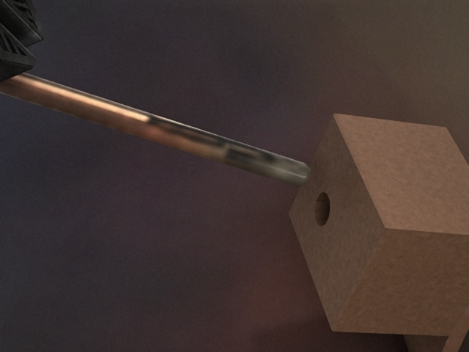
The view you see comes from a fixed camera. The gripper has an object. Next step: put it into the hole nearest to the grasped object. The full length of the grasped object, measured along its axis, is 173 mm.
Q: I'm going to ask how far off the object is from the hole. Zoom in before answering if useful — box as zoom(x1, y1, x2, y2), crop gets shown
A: zoom(210, 100, 380, 270)
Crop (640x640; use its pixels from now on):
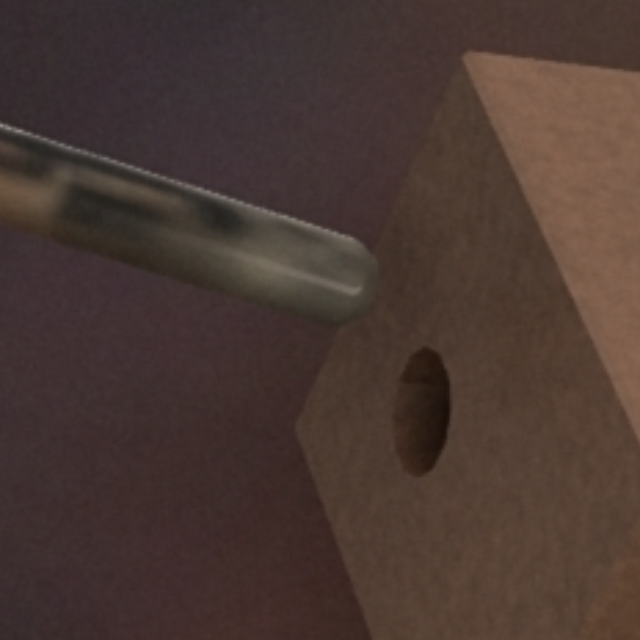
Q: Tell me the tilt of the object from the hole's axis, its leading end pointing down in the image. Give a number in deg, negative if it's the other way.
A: 12
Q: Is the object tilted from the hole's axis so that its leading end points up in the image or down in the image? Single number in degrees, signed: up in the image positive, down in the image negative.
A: -12
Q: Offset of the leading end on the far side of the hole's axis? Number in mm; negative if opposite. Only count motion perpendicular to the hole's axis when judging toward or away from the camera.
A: -6.6
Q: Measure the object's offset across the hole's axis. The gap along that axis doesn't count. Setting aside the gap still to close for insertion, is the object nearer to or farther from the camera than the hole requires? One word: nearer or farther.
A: nearer
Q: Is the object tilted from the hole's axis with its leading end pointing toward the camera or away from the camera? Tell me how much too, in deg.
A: toward, 6 degrees
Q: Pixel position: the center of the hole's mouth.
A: [421, 412]
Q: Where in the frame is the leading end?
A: [364, 290]
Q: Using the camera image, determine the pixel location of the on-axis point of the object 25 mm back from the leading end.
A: [80, 200]
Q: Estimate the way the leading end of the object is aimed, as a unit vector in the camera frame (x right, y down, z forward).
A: [0.93, 0.29, 0.25]
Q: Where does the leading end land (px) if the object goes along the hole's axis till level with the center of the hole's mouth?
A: [466, 301]
